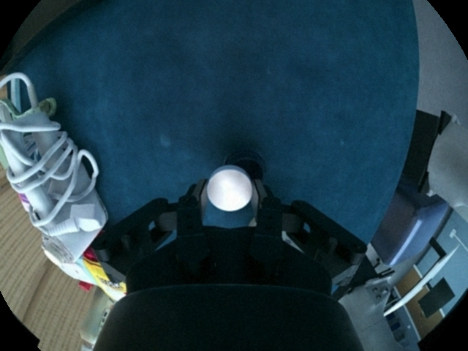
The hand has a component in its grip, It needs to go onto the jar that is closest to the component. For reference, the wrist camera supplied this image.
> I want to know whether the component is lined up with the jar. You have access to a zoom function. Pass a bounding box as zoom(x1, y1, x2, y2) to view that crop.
zoom(140, 90, 280, 230)
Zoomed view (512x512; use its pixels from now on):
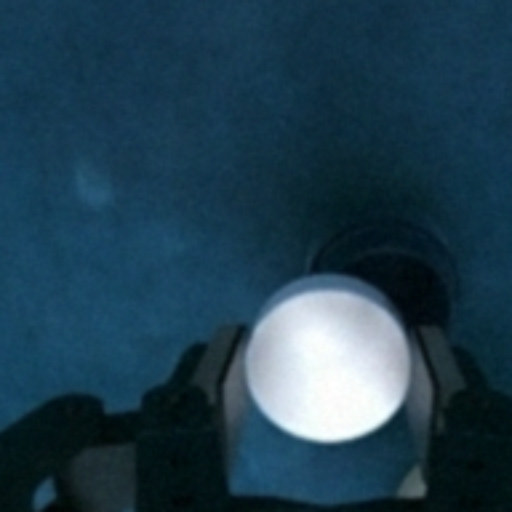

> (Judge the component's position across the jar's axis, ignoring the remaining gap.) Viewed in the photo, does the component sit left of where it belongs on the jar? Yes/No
Yes

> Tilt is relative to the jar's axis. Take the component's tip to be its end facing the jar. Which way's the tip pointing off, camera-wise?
Away from the camera.

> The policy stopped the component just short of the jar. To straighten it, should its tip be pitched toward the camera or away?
Its tip should be pitched toward the camera.

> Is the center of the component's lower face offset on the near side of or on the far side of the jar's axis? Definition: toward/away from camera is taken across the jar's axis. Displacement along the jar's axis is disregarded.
Far side
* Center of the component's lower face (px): (329, 350)
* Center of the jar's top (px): (386, 312)
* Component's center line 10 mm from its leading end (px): (328, 366)
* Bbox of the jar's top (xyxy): [315, 245, 457, 372]
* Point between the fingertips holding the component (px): (328, 371)
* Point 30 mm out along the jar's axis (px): (397, 377)
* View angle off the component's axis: 22 degrees
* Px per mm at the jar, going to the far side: 3.5
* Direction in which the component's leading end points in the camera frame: [-0.01, -0.33, 0.94]
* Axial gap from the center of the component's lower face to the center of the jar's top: 4 mm
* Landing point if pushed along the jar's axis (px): (329, 343)
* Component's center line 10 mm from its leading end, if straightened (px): (329, 371)
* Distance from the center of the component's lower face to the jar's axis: 17 mm
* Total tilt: 8 degrees
